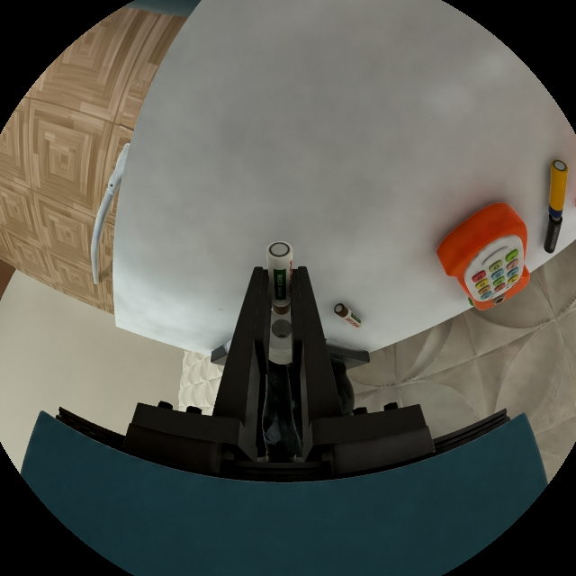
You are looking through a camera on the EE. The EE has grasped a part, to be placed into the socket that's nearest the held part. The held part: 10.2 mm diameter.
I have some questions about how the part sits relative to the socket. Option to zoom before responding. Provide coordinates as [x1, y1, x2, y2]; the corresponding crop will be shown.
[210, 250, 310, 350]
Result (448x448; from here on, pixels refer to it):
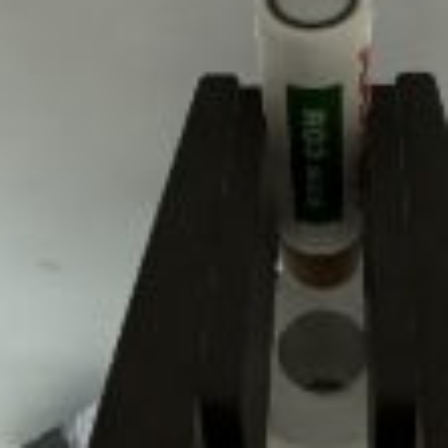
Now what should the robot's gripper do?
It's lined up and straight, so push it straight in.
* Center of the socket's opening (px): (323, 350)
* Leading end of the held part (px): (321, 261)
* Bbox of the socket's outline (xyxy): [277, 309, 369, 393]
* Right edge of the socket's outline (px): (369, 349)
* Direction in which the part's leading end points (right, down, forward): [-0.01, 0.58, 0.81]
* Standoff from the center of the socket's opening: 26 mm
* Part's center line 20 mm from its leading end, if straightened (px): (319, 166)
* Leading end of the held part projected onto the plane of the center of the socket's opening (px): (324, 350)
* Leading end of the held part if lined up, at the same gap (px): (320, 261)
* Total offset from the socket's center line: 0 mm
